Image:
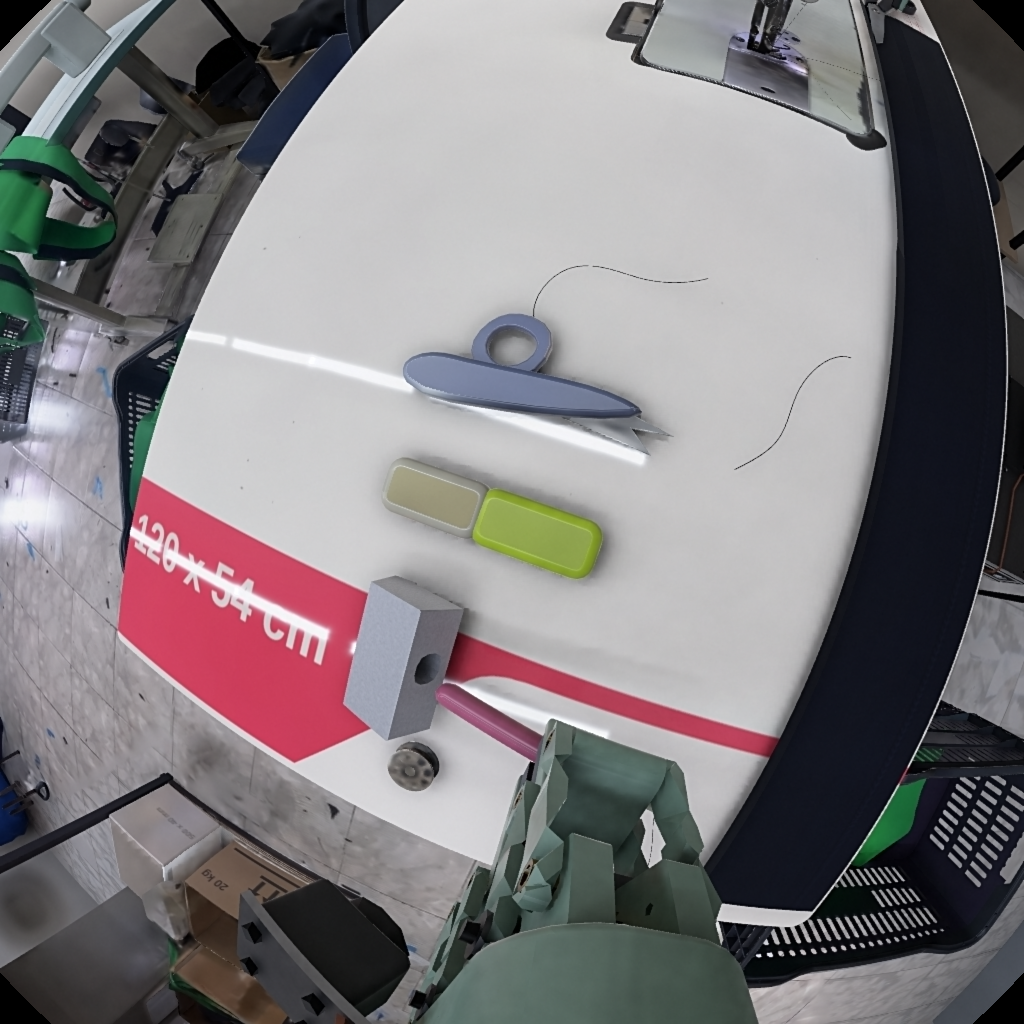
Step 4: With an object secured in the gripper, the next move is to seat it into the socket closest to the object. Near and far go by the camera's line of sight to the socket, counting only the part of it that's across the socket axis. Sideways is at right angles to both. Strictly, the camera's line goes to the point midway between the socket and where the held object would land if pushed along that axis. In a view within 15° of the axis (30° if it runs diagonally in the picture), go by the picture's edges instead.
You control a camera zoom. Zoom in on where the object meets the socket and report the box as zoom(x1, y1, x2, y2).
zoom(360, 590, 510, 740)
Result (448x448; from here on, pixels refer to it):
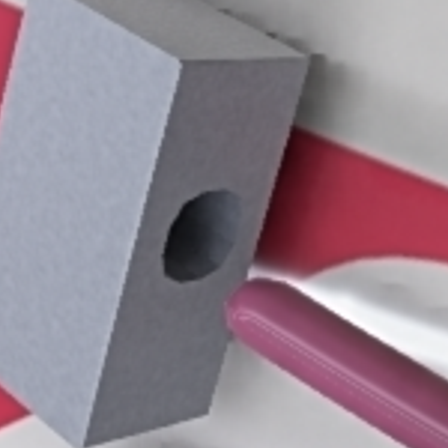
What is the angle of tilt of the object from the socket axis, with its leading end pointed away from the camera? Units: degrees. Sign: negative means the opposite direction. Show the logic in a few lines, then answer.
If it were straight, the object would be seen about 56° from end-on
It's seen about 65° from end-on
Its back end leans 65 - 56 = 9° further from the camera, so its leading end points nearer to the camera
Answer: -9
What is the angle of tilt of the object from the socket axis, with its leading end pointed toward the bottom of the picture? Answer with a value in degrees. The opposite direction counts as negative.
0
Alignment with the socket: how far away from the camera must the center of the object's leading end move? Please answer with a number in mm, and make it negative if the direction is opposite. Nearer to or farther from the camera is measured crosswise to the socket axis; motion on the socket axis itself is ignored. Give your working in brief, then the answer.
Leading end at (236, 293), socket at (202, 236)
Gap along the axis ≈ 13.4 mm
Pushed straight in, it lands at (171, 250)
Its miss has a component of 18.6 px nearer to the camera
Scale that way ≈ 4.07 px/mm
Offset = 18.6 / 4.07 = 4.6 mm
Answer: 4.6
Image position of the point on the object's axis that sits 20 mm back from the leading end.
(351, 366)
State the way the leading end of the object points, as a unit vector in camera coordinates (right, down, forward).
[-0.82, -0.33, 0.46]
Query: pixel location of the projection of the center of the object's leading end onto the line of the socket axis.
(267, 277)
